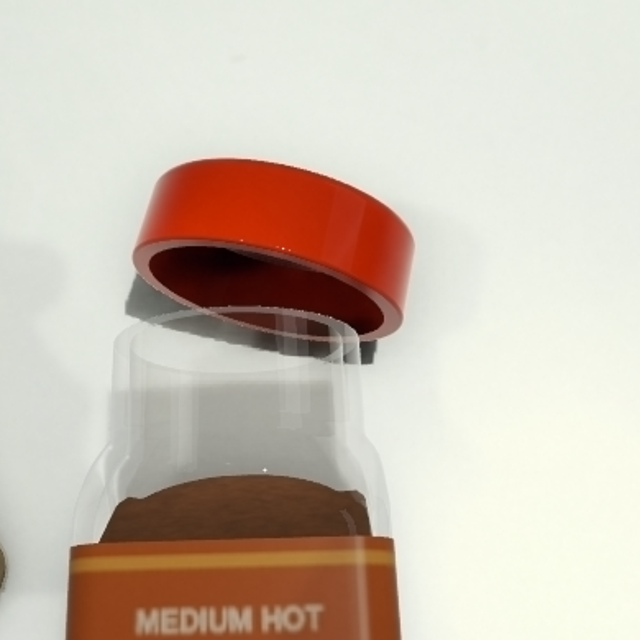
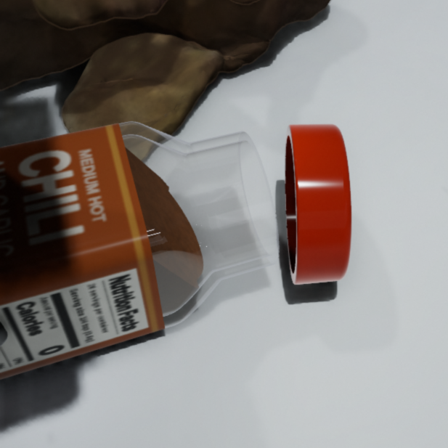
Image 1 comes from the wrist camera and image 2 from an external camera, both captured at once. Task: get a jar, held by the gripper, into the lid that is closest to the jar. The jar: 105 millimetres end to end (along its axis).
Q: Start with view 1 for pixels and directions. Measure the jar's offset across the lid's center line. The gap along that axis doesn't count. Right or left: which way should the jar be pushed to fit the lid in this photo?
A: It should be pushed to the right.
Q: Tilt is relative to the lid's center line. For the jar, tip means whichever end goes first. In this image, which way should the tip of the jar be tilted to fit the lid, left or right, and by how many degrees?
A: Right, 14.8 degrees
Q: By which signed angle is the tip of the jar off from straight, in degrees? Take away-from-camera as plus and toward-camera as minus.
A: +2.6°
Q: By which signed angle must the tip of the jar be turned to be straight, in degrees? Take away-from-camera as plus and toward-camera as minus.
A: -2.6°
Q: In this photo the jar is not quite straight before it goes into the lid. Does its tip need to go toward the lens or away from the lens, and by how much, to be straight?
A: Toward the lens, 2.6°
